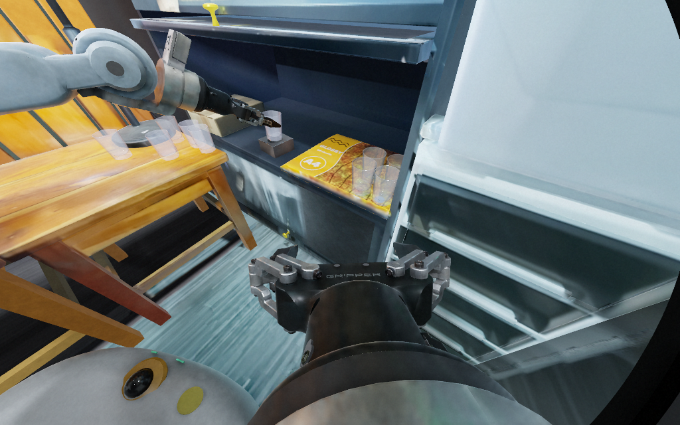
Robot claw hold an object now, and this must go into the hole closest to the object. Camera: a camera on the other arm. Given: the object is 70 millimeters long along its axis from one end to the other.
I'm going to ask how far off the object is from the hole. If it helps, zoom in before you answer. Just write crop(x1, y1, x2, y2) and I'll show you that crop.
crop(230, 80, 330, 180)
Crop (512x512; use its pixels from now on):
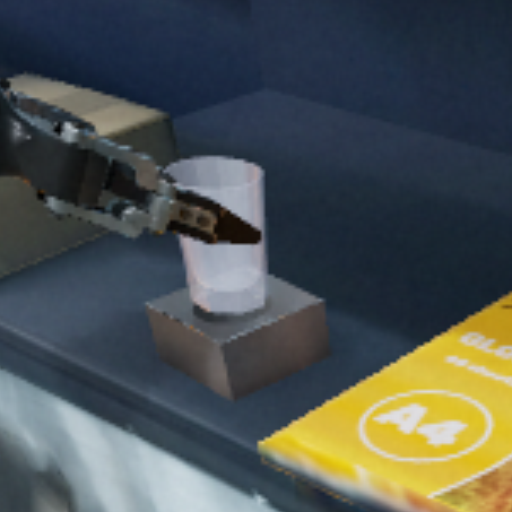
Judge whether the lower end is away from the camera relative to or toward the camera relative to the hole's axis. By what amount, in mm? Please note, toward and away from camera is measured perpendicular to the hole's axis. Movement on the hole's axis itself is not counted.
Can't tell exactly from this view: somewhere between 3.0 mm toward and 15.0 mm away. A closer look or another angle would help.
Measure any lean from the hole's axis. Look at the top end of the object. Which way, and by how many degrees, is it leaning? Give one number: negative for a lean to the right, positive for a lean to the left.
-4°
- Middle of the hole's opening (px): (232, 305)
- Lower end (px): (231, 299)
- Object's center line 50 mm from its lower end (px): (218, 210)
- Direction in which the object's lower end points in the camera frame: [-0.08, 0.73, 0.68]
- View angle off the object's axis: 66 deg
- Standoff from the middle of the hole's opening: 3.5 mm
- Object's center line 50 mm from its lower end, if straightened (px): (212, 211)
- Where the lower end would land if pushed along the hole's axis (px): (232, 305)
